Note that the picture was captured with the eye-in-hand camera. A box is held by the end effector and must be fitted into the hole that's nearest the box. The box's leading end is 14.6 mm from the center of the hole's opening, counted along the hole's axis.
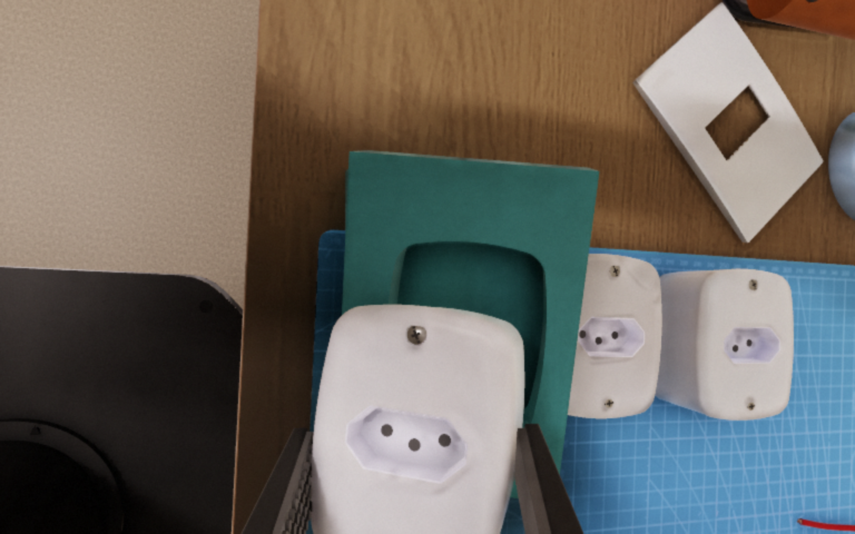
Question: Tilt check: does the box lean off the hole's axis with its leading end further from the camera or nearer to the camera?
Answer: further
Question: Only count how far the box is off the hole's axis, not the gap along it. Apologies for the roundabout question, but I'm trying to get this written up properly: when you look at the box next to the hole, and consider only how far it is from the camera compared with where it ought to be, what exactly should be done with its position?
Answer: Move it closer to the camera
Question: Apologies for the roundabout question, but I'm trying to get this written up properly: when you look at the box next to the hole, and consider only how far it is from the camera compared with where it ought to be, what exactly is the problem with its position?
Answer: It's too far from the camera
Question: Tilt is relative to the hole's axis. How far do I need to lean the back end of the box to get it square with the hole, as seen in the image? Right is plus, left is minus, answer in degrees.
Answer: 10°
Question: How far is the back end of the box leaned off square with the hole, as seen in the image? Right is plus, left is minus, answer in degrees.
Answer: -10°
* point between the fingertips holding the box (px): (417, 440)
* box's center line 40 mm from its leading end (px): (411, 438)
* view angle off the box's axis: 17°
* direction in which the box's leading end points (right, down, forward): [0.26, 0.05, 0.97]
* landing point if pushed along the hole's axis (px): (445, 398)
